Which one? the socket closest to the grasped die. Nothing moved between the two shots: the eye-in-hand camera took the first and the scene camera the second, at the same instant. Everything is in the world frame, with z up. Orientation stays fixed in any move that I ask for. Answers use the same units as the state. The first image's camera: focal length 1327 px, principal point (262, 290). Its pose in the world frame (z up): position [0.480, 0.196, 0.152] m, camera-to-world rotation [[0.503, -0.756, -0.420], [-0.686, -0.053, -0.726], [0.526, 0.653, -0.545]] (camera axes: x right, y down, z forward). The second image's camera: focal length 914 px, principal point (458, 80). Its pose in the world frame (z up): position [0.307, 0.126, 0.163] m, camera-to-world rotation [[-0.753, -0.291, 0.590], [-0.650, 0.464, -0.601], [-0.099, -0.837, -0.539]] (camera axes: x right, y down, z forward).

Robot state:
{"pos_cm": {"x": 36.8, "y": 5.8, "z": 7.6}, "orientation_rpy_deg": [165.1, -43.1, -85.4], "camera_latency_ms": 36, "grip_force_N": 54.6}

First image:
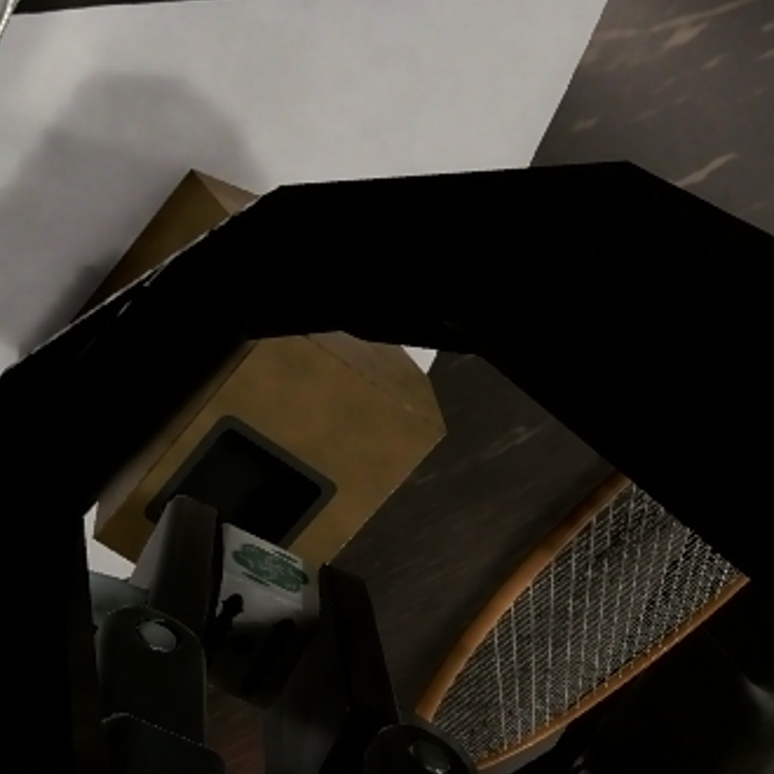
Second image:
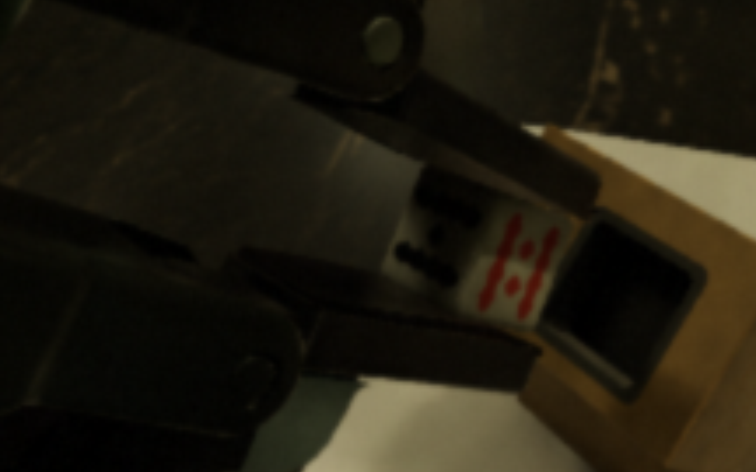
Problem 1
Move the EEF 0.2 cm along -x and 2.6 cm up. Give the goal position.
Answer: {"x": 36.6, "y": 5.8, "z": 10.2}
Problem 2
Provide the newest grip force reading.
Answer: 54.6 N
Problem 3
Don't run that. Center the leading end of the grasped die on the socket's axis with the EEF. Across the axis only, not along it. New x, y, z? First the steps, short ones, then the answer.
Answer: Now at {"x": 36.8, "y": 5.8, "z": 7.6}
Move by {"x": -0.1, "y": 0.0, "z": 0.1}
x: 36.8 - 0.1 = 36.7
y: 5.8 + 0.0 = 5.8
z: 7.6 + 0.1 = 7.7
Final answer: {"x": 36.7, "y": 5.8, "z": 7.7}
